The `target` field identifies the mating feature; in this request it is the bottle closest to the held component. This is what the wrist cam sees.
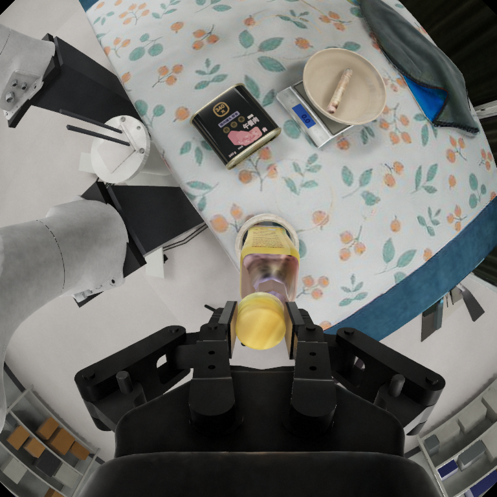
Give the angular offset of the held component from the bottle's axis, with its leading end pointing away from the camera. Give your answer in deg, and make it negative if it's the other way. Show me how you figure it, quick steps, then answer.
If it were straight, the held component would be seen about 29° from end-on
It's seen about 30° from end-on
Its back end leans 30 - 29 = 1° further from the camera, so its leading end points nearer to the camera
=> -1
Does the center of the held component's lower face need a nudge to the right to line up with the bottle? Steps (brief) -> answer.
Leading end at [260, 313], bottle at [271, 306]
Gap along the axis ≈ 7.1 mm
Pushed straight on, it lands at [260, 308]
Its miss has a component of 11.0 px to the left
Scale that way ≈ 1.41 px/mm
Offset = 11.0 / 1.41 = 7.8 mm
=> yes
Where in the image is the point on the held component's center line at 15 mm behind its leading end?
[260, 325]
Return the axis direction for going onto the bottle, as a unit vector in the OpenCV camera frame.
[0.05, -0.23, 0.97]
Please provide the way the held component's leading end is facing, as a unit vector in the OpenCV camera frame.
[0.04, -0.25, 0.97]
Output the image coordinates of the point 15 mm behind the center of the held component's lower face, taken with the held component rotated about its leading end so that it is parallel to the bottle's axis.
[260, 324]
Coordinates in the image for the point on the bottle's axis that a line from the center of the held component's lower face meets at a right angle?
[272, 310]
